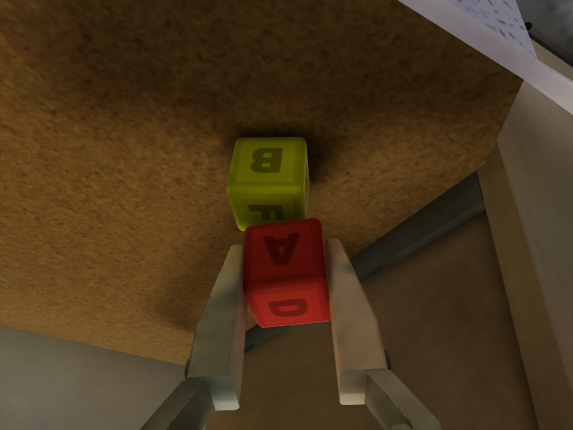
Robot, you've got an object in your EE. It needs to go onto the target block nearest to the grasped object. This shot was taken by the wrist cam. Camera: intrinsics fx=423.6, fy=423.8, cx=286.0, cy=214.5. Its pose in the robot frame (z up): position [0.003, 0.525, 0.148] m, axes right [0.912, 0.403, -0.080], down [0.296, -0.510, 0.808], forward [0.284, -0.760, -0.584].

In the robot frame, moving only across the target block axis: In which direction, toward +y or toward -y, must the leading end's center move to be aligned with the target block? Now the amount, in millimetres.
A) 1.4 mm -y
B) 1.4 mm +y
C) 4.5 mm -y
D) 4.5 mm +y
D
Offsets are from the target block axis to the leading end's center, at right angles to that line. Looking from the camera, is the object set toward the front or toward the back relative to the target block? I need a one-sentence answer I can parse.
It is set toward the back.
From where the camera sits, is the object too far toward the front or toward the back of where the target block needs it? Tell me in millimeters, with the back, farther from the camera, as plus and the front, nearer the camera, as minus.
+8.6 mm
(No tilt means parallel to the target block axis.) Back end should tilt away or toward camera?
away
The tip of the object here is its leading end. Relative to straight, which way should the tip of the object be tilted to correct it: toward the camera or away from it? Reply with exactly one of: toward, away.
toward
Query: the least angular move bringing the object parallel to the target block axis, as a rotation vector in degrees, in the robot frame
[8, -3, 0]
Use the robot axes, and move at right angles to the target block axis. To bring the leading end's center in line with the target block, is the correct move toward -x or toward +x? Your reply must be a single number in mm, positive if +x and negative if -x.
-13.1
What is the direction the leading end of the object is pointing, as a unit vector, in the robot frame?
[-0.05, -0.13, -0.99]
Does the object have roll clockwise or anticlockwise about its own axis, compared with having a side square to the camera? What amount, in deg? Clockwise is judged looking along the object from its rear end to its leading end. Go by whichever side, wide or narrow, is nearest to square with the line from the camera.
anticlockwise, 9°
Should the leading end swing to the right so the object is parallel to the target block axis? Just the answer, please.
yes
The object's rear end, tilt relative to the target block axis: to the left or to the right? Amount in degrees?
right, 5°
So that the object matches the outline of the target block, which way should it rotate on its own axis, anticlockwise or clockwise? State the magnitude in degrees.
clockwise, 5°
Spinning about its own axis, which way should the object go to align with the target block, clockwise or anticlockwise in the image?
It should go clockwise.
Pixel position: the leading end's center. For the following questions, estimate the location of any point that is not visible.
x=287, y=242
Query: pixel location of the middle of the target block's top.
x=267, y=213
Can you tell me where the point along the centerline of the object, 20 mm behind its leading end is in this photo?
x=288, y=278
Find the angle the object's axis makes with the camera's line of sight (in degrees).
52°
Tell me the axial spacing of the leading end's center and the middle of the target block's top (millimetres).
8.7 mm
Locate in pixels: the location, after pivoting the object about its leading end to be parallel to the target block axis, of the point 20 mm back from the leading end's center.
x=284, y=280
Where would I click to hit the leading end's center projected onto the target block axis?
x=265, y=229
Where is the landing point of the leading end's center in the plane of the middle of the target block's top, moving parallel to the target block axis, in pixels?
x=289, y=226
